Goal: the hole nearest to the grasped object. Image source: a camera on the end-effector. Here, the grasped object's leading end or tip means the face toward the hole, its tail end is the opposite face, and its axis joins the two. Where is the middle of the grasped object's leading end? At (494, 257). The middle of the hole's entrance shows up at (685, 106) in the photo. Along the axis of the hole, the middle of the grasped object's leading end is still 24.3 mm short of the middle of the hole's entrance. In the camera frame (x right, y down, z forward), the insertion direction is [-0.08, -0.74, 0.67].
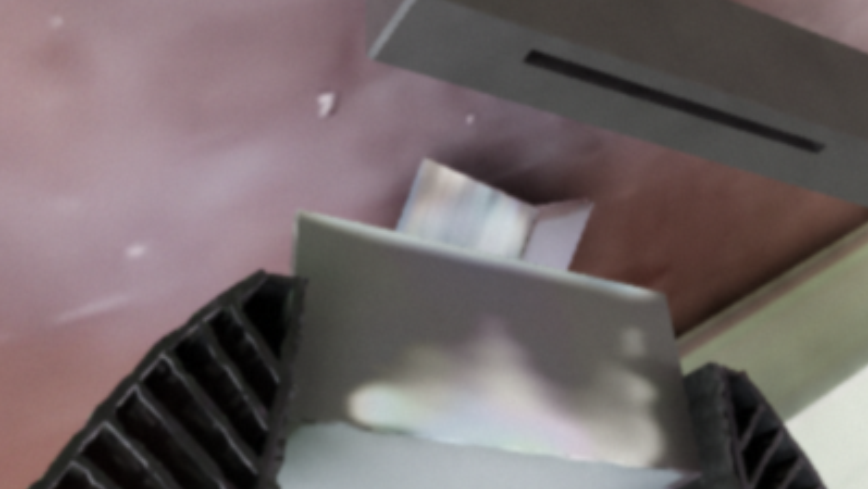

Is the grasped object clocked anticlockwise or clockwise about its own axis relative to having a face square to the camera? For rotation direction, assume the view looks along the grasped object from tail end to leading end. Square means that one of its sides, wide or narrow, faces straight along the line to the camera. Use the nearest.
Clockwise

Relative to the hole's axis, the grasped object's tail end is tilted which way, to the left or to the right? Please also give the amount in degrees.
0 degrees

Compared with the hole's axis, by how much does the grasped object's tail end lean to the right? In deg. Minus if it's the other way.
0
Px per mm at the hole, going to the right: 6.5

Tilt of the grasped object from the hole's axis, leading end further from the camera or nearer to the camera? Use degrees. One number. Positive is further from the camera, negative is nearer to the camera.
1
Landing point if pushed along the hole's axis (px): (481, 116)
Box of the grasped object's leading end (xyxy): [293, 207, 665, 298]
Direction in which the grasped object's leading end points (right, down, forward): [-0.08, -0.74, 0.67]

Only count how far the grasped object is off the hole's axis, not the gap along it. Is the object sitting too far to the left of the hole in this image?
Yes

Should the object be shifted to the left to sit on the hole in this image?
No

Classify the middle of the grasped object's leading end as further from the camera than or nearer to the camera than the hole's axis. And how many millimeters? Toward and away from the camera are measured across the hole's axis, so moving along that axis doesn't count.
6.4 mm nearer
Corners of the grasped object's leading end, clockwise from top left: (299, 207), (665, 292), (657, 298), (293, 215)
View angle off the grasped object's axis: 60 degrees
